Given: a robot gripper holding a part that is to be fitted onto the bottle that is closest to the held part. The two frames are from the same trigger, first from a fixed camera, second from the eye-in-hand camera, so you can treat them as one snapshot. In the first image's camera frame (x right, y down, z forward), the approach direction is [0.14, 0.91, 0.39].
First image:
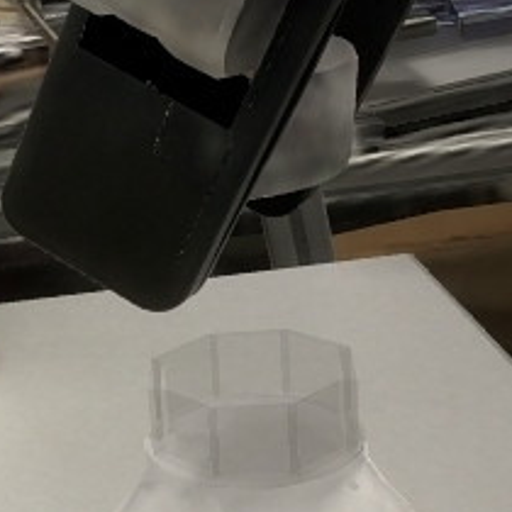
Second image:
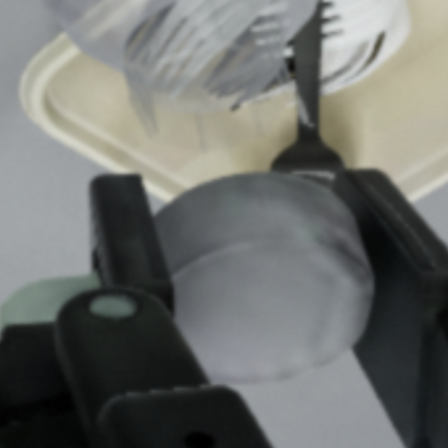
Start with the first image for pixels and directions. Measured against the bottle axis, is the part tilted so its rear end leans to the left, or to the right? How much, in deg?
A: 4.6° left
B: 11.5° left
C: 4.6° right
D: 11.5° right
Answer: C
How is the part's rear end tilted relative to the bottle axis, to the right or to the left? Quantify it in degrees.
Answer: Right, 4.6°
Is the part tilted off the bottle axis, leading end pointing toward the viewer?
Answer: No
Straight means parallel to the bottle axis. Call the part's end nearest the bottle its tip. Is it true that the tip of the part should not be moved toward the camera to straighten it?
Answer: No
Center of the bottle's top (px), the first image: (249, 368)
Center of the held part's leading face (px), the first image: (207, 161)
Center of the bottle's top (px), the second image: (212, 99)
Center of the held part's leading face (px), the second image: (245, 246)
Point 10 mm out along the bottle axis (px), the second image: (222, 150)
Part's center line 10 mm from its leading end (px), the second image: (258, 305)
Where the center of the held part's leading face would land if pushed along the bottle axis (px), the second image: (218, 113)
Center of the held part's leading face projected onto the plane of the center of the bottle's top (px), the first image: (220, 369)
